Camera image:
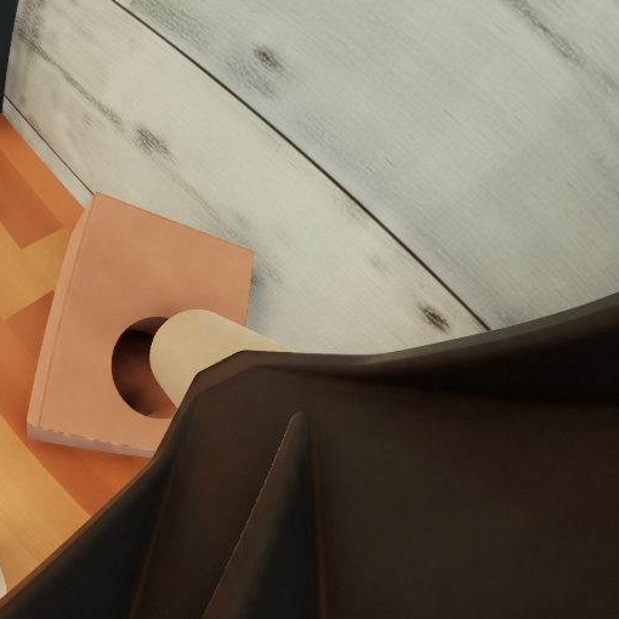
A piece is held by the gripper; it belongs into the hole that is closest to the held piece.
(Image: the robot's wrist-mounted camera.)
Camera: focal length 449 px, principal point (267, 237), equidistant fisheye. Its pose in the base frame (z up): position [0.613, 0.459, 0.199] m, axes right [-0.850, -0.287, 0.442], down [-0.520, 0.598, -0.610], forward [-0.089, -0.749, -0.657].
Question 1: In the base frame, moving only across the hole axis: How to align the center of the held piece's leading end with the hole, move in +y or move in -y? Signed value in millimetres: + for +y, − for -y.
+6.9
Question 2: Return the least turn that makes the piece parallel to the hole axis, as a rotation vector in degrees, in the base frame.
[21, 6, 4]
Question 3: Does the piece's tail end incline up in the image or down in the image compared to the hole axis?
down
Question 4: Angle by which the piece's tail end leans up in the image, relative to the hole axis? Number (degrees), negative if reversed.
-18.5
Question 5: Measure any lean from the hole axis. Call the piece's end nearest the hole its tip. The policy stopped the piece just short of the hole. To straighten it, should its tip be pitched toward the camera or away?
Its tip should be pitched toward the camera.
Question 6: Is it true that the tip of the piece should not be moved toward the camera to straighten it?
No
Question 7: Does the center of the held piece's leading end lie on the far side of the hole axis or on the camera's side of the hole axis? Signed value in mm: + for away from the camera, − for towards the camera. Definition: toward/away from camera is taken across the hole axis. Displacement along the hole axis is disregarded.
+8.1
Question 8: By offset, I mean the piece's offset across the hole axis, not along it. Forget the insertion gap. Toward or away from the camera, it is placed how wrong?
Too far away from the camera
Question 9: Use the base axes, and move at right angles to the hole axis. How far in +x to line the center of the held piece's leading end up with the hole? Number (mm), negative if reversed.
+4.5
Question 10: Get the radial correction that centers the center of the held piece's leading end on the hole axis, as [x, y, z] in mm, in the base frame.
[4.5, 6.9, -0.4]
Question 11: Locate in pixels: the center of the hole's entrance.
(161, 367)
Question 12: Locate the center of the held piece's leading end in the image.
(195, 354)
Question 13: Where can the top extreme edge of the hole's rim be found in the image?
(149, 317)
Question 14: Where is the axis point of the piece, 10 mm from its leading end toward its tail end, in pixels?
(205, 363)
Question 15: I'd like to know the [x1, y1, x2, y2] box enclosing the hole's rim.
[111, 316, 207, 419]
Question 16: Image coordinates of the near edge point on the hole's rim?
(112, 378)
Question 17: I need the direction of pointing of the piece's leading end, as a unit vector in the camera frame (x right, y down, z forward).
[-0.44, -0.01, 0.90]
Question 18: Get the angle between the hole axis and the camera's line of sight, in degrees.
21.8°
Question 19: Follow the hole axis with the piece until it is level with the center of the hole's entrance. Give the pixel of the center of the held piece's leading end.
(182, 357)
